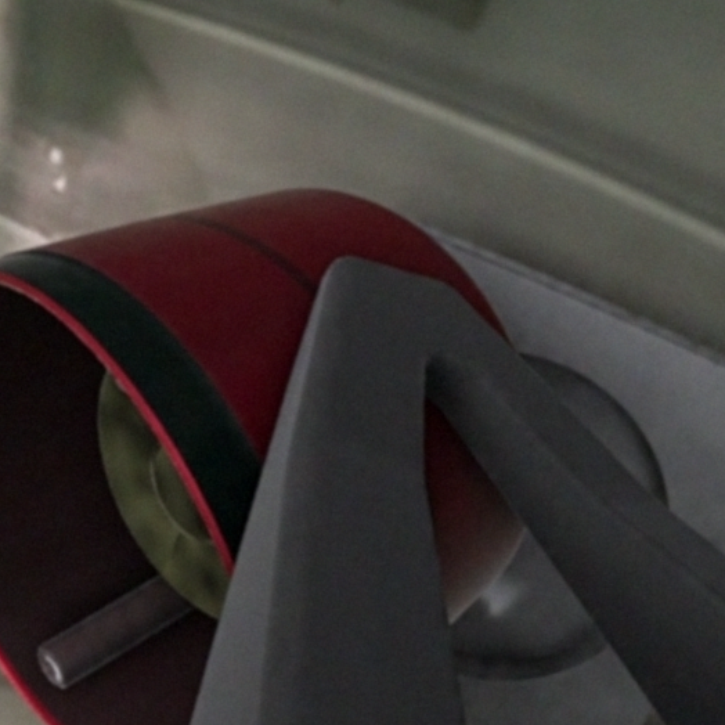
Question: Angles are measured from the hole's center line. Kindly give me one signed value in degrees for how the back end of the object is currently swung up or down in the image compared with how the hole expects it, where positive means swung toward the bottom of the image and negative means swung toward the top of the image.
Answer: +10°

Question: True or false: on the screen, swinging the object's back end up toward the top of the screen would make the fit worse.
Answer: False

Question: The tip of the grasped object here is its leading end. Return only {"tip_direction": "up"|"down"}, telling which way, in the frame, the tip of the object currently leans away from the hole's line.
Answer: {"tip_direction": "up"}

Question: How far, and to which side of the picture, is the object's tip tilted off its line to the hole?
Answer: 19° to the right

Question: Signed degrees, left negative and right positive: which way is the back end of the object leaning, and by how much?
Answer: -19°

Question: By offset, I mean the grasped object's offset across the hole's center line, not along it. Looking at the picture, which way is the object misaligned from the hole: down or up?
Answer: Up

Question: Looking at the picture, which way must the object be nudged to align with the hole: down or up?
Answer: Down

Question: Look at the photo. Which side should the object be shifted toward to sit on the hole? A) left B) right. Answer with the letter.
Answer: B

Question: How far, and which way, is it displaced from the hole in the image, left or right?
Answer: 17 mm left
